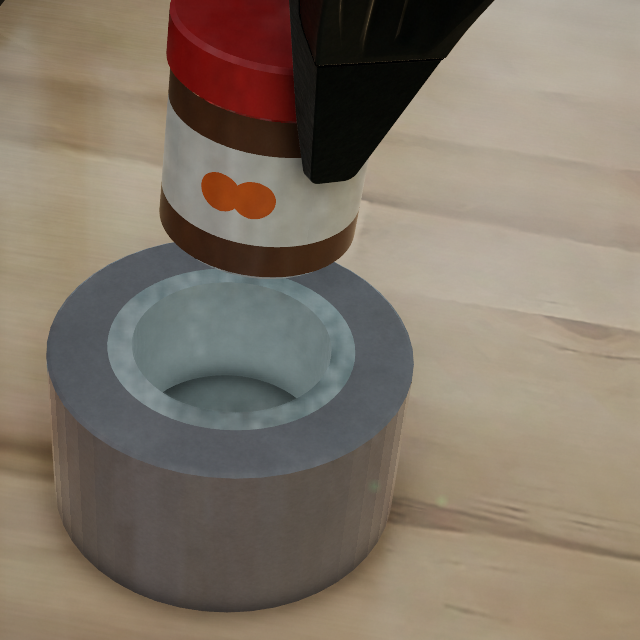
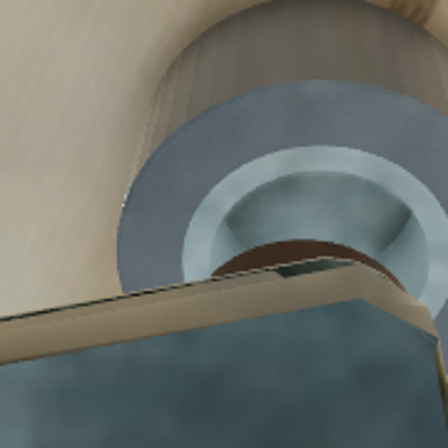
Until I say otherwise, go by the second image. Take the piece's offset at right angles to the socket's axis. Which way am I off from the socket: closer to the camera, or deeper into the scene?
Closer to the camera.
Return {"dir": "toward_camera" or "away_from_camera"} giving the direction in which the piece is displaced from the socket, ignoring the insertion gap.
{"dir": "toward_camera"}
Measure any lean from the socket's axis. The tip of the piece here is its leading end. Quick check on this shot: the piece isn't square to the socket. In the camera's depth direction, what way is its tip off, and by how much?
Away from the camera, 3°
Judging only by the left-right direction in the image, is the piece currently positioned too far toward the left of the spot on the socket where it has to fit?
Yes
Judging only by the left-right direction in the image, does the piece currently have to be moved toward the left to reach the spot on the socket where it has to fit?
No
